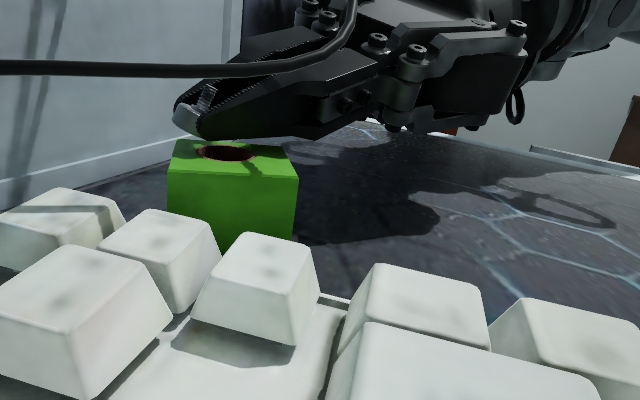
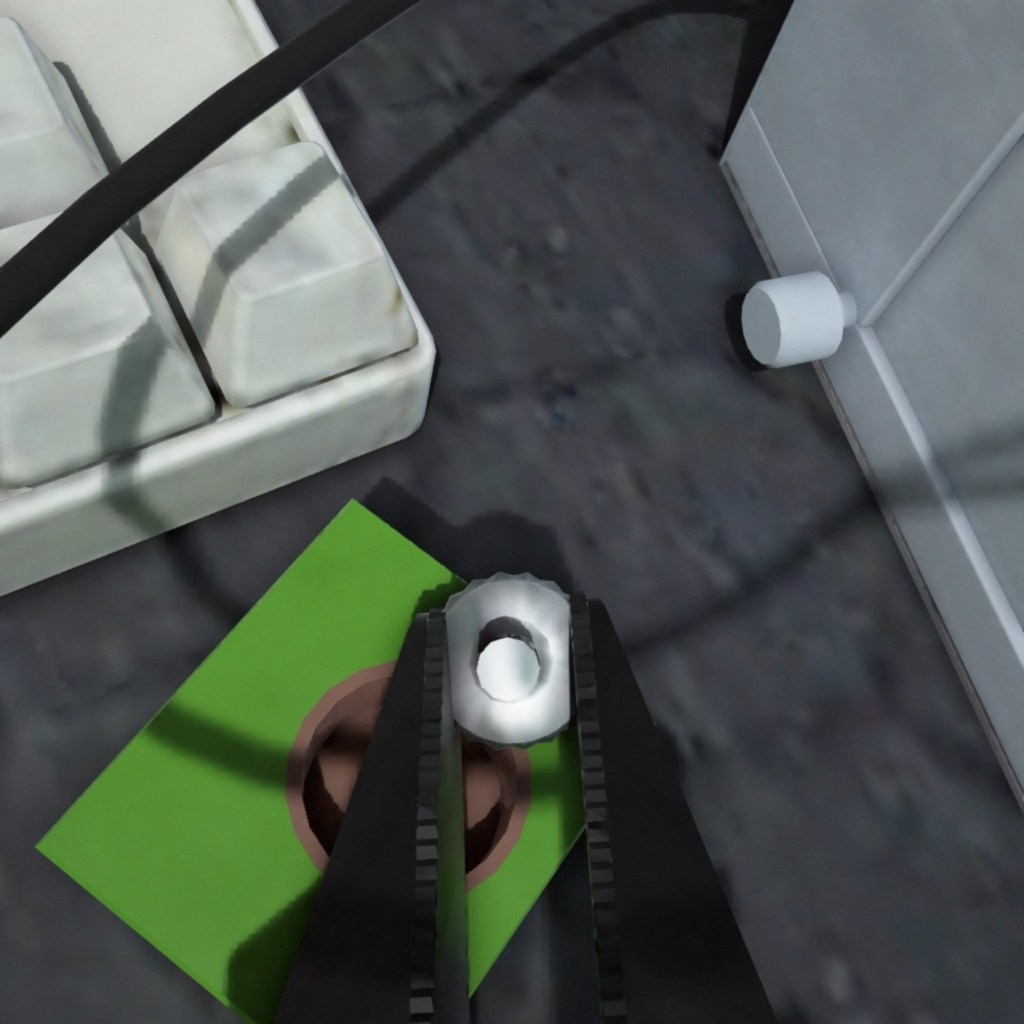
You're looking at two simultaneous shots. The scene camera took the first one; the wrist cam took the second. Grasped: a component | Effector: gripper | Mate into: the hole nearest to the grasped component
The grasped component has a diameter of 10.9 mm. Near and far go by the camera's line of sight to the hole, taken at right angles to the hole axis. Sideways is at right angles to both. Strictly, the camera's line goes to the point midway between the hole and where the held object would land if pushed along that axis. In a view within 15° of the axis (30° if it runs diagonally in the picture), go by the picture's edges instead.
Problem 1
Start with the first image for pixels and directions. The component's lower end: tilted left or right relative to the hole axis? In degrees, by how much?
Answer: left, 22°
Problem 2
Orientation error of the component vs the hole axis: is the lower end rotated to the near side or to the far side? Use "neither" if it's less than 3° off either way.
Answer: near side
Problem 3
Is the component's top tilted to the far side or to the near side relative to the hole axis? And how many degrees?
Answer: far side, 4°
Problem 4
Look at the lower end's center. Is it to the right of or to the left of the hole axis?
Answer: left
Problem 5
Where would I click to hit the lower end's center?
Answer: (190, 130)
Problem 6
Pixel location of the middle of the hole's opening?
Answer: (225, 152)
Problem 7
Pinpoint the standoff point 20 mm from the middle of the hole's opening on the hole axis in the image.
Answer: (230, 78)
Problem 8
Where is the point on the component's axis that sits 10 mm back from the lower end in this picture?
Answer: (207, 96)
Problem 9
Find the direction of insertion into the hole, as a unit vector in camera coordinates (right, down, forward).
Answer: [-0.14, 0.92, 0.37]
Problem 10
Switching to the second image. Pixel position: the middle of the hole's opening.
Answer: (410, 778)
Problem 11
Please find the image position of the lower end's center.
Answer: (514, 656)
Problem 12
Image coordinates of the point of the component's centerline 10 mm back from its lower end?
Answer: (509, 666)
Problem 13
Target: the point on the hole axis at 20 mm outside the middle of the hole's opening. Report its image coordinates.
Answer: (440, 701)
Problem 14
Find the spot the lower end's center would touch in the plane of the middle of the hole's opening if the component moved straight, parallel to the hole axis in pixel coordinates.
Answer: (502, 678)
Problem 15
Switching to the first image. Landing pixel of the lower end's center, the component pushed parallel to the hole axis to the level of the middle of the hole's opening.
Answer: (190, 149)
